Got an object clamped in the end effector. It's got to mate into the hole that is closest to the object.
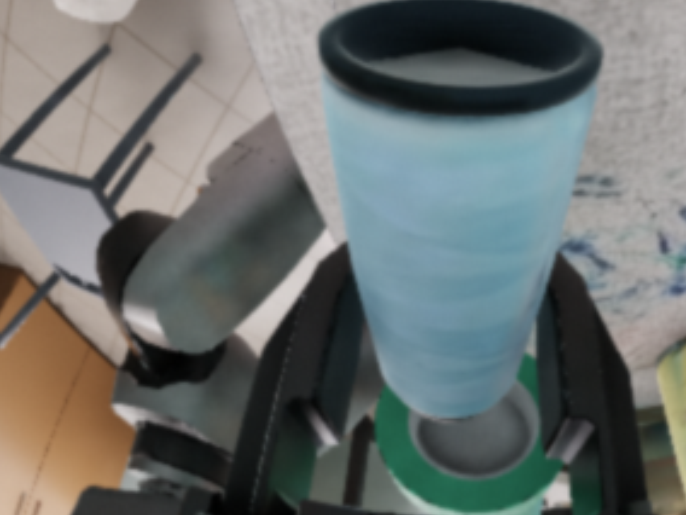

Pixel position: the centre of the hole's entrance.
(474, 420)
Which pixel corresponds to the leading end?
(448, 384)
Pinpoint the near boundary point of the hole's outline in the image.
(476, 475)
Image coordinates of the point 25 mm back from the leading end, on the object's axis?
(449, 334)
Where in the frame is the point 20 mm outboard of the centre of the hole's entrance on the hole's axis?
(474, 398)
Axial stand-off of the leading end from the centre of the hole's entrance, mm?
23.8 mm
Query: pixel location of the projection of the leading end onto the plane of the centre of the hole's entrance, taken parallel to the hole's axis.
(451, 411)
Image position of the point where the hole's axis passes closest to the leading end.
(474, 394)
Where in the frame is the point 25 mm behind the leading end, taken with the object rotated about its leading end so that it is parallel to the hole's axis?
(446, 346)
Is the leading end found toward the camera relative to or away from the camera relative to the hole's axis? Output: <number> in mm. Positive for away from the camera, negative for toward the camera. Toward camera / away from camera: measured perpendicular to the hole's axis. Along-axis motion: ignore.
3.5
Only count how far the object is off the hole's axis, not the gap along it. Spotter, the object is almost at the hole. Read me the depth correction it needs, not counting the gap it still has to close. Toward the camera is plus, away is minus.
+3.5 mm
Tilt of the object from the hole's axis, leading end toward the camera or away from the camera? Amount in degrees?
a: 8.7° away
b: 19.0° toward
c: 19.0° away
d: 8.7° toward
d
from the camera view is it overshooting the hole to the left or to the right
to the left
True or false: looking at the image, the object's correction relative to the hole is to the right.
True
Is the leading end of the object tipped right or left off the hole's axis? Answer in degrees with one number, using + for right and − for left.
-2.1
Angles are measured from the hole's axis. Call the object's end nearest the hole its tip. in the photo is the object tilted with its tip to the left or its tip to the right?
left
